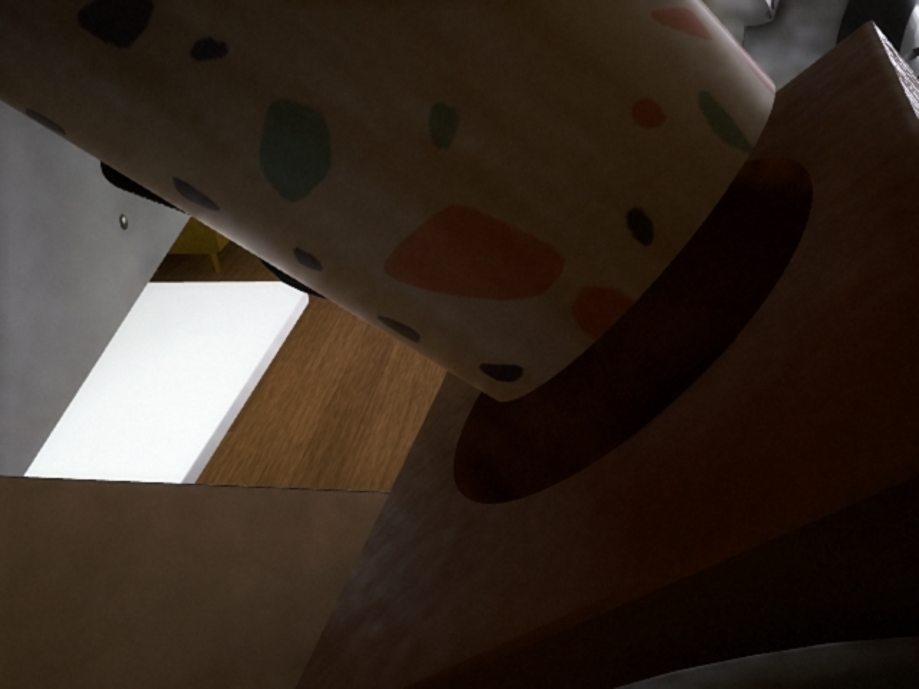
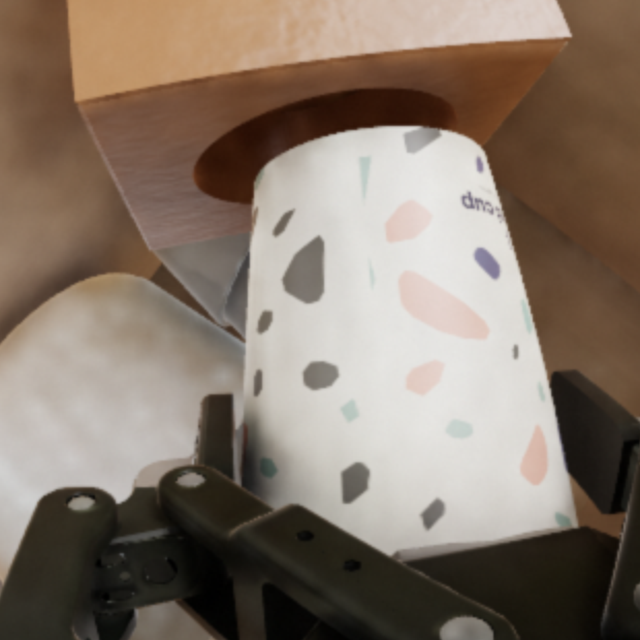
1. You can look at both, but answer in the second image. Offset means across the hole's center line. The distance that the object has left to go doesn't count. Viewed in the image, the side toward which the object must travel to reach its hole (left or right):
Left

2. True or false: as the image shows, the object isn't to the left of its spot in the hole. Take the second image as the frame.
True

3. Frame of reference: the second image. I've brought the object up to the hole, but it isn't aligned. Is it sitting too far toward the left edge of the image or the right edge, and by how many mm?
The right edge, 10 mm

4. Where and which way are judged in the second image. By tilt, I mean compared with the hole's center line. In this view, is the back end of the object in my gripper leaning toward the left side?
Yes

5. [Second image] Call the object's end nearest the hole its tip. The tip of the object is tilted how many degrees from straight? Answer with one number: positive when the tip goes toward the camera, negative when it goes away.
-3°

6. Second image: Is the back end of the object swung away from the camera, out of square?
No
